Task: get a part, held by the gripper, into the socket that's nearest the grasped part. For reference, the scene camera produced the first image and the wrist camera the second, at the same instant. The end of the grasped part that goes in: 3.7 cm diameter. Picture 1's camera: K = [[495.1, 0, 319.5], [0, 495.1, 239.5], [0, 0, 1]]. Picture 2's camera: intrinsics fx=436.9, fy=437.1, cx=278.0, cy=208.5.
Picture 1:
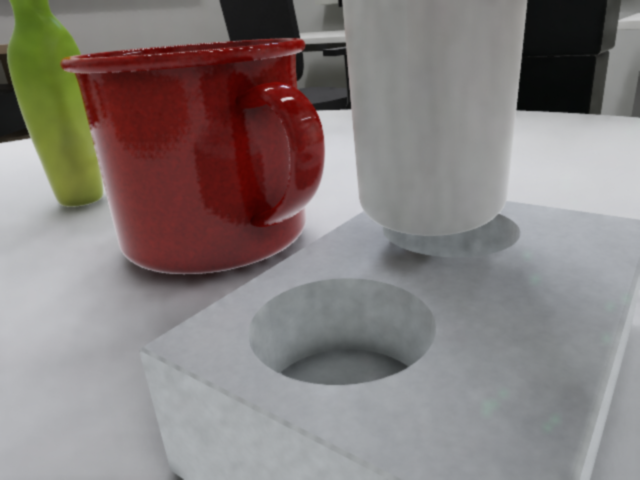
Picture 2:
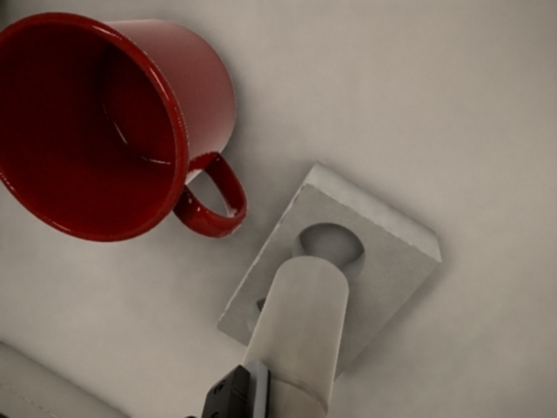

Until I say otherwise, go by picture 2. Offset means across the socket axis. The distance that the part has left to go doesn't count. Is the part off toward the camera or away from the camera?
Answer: away from the camera
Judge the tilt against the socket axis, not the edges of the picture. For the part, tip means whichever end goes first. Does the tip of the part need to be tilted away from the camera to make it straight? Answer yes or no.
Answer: yes
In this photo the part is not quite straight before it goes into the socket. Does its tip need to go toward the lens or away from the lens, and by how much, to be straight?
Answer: Away from the lens, 10°
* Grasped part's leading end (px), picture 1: [430, 201]
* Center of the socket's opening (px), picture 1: [449, 228]
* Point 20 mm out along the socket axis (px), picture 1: [452, 159]
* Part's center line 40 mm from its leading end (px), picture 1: [431, 39]
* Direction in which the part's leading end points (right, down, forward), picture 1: [0.12, 0.83, 0.54]
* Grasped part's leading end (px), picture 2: [312, 282]
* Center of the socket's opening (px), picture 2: [328, 255]
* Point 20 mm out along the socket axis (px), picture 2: [322, 276]
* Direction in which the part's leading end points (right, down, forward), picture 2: [0.25, -0.54, 0.80]
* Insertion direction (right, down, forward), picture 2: [0.23, -0.40, 0.89]
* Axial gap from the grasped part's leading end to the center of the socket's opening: 11.6 mm
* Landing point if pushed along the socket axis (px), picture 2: [315, 270]
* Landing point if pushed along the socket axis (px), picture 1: [430, 242]
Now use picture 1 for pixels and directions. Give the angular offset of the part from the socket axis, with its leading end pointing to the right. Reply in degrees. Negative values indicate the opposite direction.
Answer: 1
